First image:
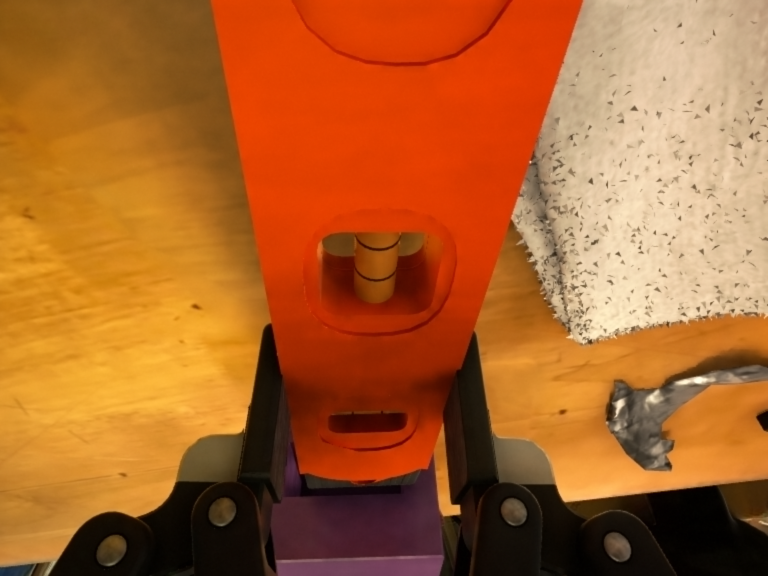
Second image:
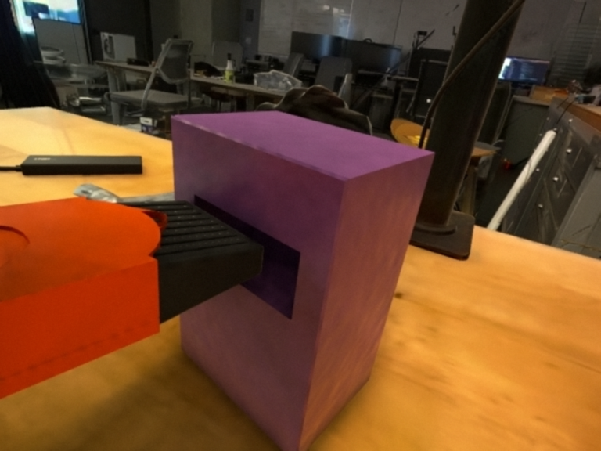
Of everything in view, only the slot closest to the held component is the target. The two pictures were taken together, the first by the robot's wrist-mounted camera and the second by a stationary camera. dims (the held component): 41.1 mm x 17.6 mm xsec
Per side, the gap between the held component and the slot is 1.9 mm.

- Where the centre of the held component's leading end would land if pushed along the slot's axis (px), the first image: (361, 477)
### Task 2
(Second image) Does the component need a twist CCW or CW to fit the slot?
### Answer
It needs a 2° twist CW.
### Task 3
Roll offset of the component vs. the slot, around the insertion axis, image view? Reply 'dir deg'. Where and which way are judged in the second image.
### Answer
ccw 2
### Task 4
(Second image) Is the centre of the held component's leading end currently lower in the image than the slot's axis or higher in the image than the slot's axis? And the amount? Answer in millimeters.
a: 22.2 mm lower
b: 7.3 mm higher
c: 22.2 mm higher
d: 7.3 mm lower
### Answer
b
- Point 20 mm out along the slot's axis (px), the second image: (177, 277)
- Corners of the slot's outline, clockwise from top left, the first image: (289, 442), (402, 439), (405, 493), (283, 497)
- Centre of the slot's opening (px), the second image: (238, 252)
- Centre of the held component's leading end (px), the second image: (221, 232)
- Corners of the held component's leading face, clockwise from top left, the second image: (186, 198), (266, 245), (263, 274), (186, 222)
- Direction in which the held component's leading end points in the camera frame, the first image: [-0.06, 0.65, 0.76]
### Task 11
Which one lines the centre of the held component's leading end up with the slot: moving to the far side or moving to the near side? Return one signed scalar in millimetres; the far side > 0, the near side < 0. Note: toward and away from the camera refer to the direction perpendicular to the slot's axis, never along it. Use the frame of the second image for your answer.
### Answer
-2.5
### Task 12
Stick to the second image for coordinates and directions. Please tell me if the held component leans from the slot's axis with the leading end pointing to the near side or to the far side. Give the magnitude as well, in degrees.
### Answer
Near side, 1 degree
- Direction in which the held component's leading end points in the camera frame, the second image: [0.69, -0.19, 0.70]
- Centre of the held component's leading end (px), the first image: (361, 476)
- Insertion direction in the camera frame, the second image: [0.65, -0.26, 0.71]
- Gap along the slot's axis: 1.5 mm
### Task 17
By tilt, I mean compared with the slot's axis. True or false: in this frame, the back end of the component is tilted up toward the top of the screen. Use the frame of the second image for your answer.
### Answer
True
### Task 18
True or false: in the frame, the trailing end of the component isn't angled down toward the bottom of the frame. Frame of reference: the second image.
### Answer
True
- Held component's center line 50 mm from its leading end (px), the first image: (365, 415)
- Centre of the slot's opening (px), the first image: (344, 467)
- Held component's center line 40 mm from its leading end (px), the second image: (62, 271)
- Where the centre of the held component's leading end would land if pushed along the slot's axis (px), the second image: (225, 231)
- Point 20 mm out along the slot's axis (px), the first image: (341, 442)
